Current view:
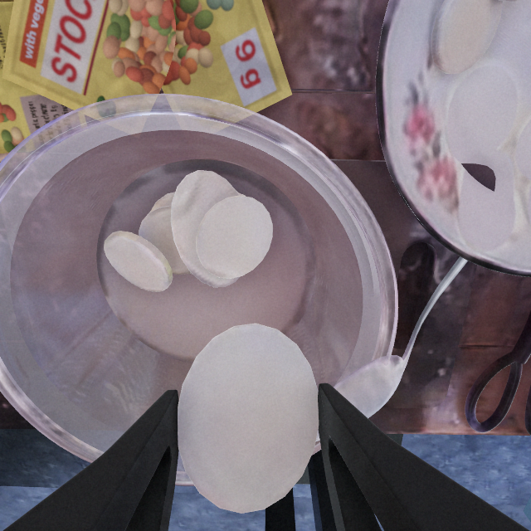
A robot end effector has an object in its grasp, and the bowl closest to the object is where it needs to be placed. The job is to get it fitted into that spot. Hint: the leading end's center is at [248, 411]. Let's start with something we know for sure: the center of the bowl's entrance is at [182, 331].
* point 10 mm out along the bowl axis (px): [176, 344]
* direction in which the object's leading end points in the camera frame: [-0.12, 0.09, 0.99]
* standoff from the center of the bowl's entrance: 41.9 mm
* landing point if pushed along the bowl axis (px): [253, 338]
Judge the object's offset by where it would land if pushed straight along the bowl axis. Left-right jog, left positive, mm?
29.4 mm
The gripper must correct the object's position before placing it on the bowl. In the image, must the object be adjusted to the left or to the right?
To the left
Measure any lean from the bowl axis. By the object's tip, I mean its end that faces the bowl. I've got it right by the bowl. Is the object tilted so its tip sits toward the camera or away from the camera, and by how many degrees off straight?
Tip away from the camera, 27°
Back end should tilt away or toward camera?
away
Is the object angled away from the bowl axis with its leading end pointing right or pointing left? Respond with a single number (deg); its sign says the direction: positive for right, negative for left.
0
